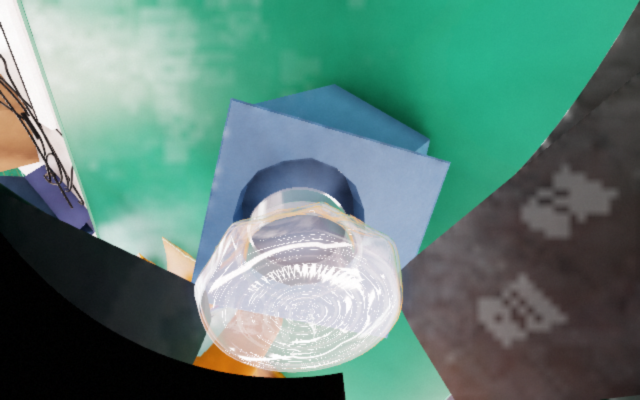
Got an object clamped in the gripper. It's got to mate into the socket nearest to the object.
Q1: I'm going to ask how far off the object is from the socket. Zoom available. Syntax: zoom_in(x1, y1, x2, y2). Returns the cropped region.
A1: zoom_in(160, 110, 390, 340)
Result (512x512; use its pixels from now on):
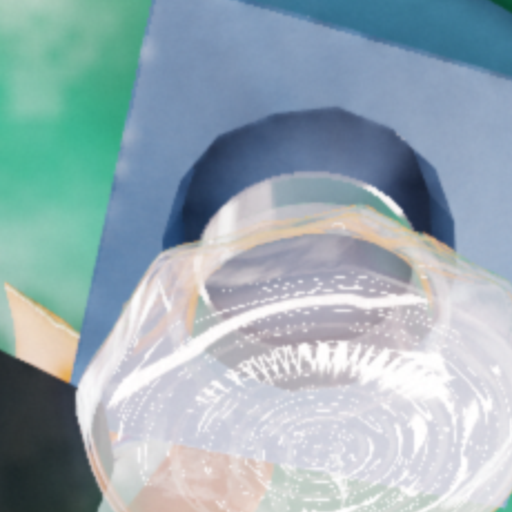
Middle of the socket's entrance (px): (312, 256)
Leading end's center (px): (309, 269)
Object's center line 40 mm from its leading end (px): (321, 444)
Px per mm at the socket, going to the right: 5.1
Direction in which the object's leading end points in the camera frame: [-0.10, -0.51, 0.85]
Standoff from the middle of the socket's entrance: 8 mm
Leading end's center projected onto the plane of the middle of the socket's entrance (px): (307, 256)
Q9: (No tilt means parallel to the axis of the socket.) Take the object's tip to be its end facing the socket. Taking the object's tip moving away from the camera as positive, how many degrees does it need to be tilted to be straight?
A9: 18°
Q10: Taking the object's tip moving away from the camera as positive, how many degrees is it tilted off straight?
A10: -18°
